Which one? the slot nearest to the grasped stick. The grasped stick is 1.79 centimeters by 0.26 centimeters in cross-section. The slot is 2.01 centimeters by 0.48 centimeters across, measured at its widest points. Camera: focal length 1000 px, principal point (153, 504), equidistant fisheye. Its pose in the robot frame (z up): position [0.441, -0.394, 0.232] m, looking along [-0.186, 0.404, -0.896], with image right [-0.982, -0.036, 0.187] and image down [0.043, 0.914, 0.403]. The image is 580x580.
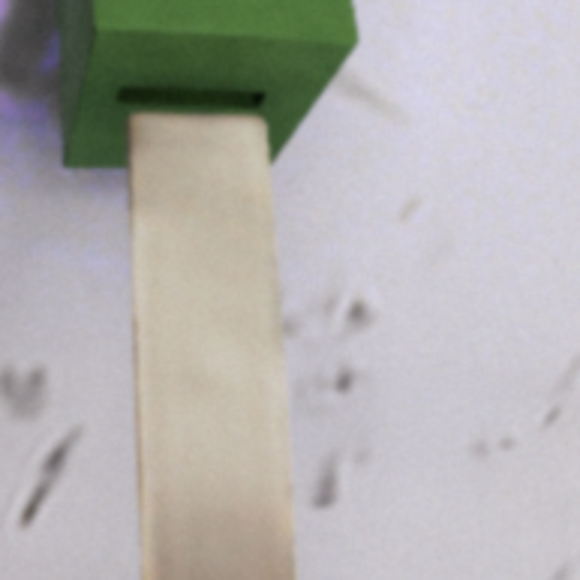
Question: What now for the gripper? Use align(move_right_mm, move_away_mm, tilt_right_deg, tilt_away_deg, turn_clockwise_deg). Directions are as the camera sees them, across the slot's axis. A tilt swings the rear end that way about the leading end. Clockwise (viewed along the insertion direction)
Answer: align(-0.4, 5.2, 1, 3, 5)
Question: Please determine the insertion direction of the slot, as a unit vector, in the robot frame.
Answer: [0.00, -0.87, -0.49]
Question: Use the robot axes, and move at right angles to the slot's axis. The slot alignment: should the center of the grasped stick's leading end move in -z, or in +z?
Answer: -z
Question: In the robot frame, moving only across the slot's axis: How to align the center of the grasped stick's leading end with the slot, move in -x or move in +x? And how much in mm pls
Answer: 1 mm -x
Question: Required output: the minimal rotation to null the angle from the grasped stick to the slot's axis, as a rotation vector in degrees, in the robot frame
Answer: [-3, -1, 2]
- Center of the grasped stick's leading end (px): (195, 116)
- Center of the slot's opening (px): (191, 97)
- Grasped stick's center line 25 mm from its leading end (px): (206, 296)
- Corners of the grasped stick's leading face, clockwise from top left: (127, 110), (265, 114), (262, 123), (125, 120)
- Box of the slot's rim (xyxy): [114, 86, 267, 108]
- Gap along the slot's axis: 6 mm
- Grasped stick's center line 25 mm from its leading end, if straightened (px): (210, 299)
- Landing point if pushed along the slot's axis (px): (192, 79)
